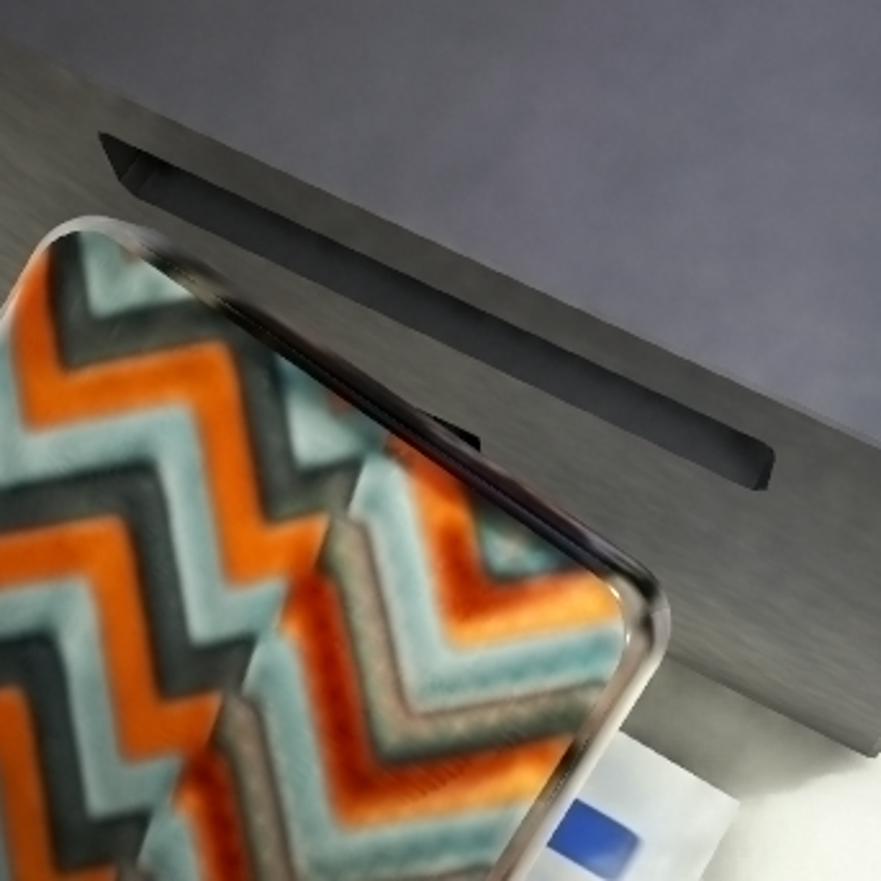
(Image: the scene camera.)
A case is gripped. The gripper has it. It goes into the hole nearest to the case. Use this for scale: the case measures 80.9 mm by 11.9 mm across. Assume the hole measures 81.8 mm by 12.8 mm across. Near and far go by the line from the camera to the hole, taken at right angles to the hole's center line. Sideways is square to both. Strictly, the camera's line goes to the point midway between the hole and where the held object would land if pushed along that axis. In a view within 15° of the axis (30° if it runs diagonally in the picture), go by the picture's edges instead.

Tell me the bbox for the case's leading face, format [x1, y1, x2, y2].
[82, 200, 679, 592]

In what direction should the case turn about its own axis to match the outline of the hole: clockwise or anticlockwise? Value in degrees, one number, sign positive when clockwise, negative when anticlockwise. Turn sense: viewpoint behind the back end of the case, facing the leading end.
4

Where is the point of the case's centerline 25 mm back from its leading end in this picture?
[254, 587]

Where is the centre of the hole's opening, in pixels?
[427, 311]

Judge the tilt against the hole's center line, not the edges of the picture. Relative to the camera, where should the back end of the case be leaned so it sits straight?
Toward the camera

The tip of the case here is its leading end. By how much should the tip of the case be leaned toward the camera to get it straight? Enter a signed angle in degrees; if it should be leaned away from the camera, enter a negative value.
-29°

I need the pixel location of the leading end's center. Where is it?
[374, 388]

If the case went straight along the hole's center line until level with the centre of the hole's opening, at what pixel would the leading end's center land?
[425, 309]

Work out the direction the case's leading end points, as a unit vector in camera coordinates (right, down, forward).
[0.52, -0.85, -0.08]

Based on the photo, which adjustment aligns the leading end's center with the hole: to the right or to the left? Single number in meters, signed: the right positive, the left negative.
0.0003

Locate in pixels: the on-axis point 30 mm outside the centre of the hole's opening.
[276, 544]

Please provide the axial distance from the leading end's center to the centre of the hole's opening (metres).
0.0106
